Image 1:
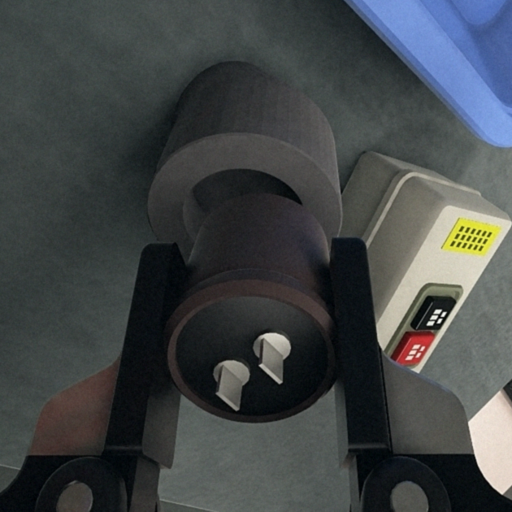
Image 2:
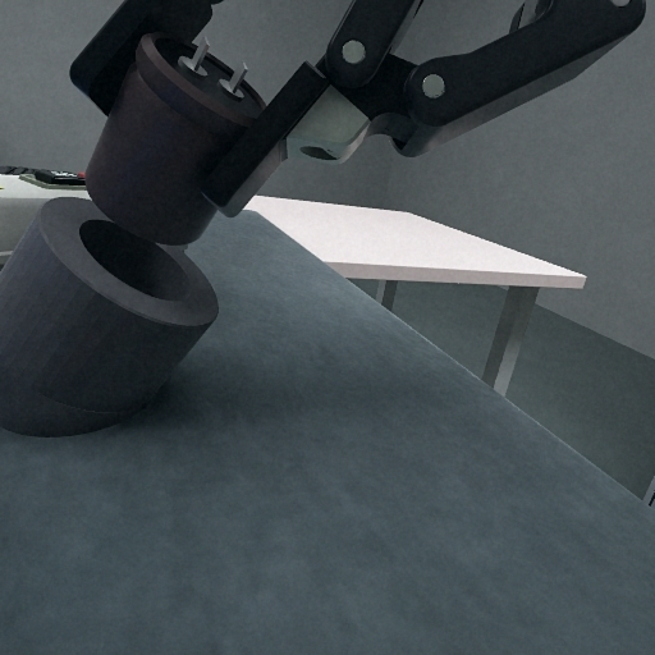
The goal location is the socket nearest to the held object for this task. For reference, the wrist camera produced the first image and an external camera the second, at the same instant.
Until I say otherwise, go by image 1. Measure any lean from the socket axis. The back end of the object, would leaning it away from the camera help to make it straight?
Yes
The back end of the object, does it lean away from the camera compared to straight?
No
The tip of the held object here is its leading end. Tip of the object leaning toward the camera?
No
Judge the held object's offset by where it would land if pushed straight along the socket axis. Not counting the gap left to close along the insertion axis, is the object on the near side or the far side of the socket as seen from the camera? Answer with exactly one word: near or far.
near
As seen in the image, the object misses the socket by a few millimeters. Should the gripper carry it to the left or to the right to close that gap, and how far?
To the left, 6 mm
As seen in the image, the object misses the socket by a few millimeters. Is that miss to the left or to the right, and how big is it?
To the right, 6 mm
